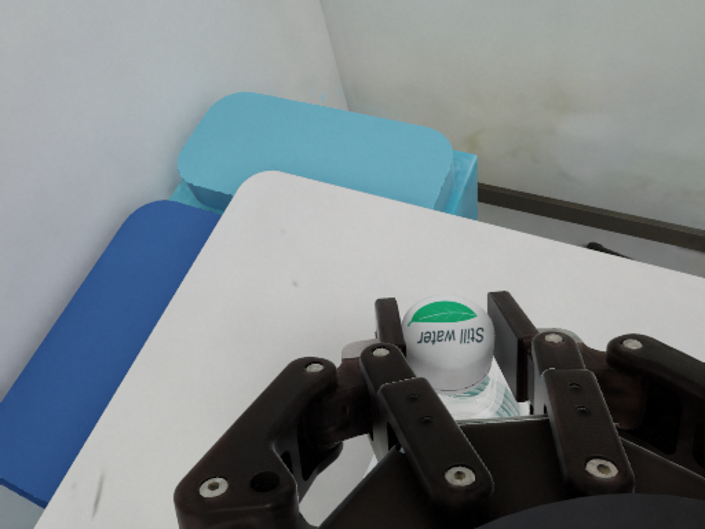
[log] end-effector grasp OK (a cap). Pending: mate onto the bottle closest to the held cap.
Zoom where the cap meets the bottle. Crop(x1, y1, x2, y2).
crop(360, 270, 520, 430)
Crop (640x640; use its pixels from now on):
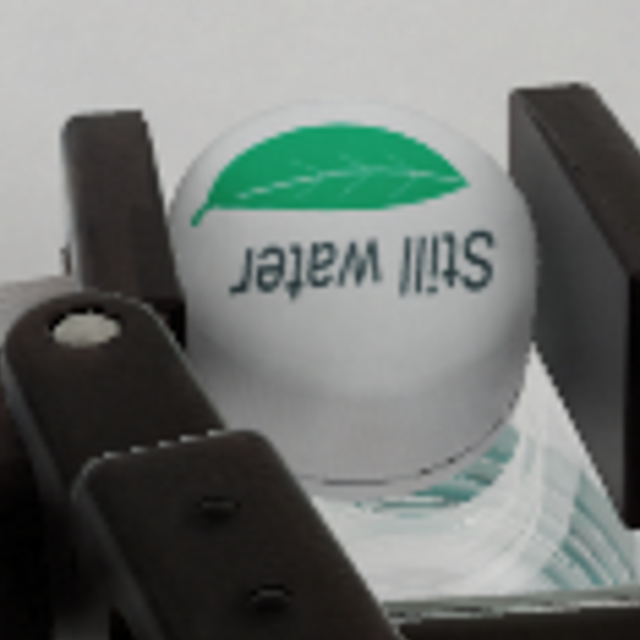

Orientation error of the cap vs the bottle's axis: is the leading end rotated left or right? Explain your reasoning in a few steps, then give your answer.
Leading end at (339, 341)
10 mm back along its center line: (346, 274)
If it were straight, that would be at (334, 300)
The difference has a component of 13.8 px right
At about 11.77 px/mm, that's 13.8 / 11.77 = 1.2 mm
Its upper end leans asin(1.2 / 10) = 7° that way, so its leading end points left
Answer: Left

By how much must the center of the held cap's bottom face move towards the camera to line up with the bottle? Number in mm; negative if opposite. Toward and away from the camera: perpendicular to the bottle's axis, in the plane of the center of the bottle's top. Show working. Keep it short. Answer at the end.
Leading end at (339, 341), bottle at (405, 398)
Gap along the axis ≈ 10.0 mm
Pushed straight on, it lands at (344, 379)
Its miss has a component of 23.3 px farther from the camera
Scale that way ≈ 10.48 px/mm
Offset = 23.3 / 10.48 = 2.2 mm
Answer: 2.2

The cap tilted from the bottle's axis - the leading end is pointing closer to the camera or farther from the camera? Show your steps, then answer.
Leading end at (339, 341)
10 mm back along its center line: (346, 274)
If it were straight, that would be at (334, 300)
The difference has a component of 26.5 px farther from the camera
At about 11.04 px/mm, that's 26.5 / 11.04 = 2.4 mm
Its upper end leans asin(2.4 / 10) = 14° that way, so its leading end points closer to the camera
Answer: Closer
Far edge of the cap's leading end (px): (322, 195)
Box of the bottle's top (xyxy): [266, 269, 546, 537]
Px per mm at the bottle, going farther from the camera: 10.6
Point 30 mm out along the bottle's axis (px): (397, 276)
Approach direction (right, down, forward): [0.18, 0.48, 0.86]
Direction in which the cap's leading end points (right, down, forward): [0.06, 0.68, 0.73]
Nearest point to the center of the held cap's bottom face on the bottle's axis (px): (402, 361)
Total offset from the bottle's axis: 5.8 mm
